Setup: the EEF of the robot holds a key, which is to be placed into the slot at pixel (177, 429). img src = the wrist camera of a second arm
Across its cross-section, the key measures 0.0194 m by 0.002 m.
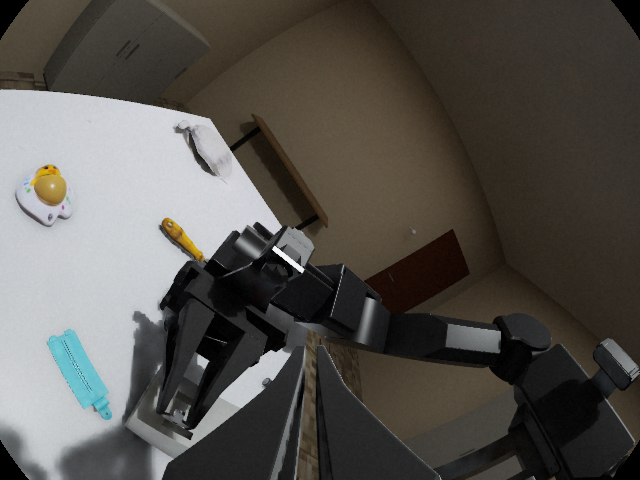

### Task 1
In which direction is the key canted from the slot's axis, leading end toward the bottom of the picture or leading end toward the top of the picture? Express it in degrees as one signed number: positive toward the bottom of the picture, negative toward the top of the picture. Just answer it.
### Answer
-14
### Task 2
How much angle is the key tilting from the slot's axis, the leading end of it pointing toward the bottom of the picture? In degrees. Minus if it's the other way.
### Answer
-14
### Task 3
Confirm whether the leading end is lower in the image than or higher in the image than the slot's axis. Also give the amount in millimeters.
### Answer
Lower, 8.4 mm
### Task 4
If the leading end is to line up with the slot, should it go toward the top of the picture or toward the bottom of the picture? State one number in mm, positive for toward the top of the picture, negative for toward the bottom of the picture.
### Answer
8.4
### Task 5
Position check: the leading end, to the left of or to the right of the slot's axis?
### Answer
Left
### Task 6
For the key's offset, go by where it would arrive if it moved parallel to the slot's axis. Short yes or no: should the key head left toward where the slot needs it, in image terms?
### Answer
No
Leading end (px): (174, 422)
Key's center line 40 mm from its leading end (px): (180, 412)
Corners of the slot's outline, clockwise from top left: (165, 417), (193, 433), (190, 440), (161, 425)
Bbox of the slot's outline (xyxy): [161, 417, 193, 440]
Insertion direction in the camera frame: [-0.62, 0.74, 0.25]
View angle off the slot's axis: 24°
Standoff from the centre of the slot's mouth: 29.1 mm
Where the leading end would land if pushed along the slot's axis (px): (165, 432)
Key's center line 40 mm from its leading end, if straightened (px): (193, 402)
